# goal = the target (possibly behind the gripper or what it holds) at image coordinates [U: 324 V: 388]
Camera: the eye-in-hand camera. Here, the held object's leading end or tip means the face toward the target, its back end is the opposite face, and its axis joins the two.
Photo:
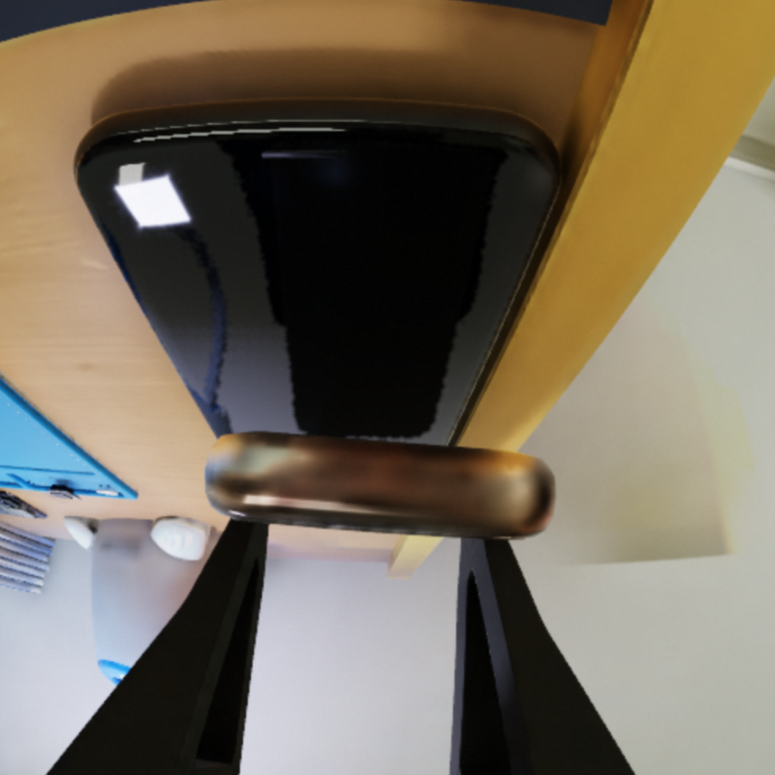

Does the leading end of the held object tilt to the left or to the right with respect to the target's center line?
right
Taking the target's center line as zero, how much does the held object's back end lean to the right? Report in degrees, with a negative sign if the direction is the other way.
-2
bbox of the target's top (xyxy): [50, 148, 579, 482]
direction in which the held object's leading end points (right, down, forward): [0.08, -0.98, 0.18]
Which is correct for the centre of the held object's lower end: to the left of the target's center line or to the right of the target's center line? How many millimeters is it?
10.9 mm right
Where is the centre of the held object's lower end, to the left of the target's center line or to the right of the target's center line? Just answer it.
right
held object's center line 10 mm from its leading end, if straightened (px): (369, 520)
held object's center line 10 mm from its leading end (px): (366, 521)
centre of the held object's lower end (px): (370, 475)
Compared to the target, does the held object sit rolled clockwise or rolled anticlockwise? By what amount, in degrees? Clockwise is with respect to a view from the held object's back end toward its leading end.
1° clockwise
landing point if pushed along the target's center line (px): (372, 390)
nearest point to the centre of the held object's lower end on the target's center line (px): (319, 473)
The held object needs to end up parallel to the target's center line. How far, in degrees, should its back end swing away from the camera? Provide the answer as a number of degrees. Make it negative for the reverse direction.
-13
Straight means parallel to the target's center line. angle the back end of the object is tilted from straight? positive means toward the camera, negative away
-13°
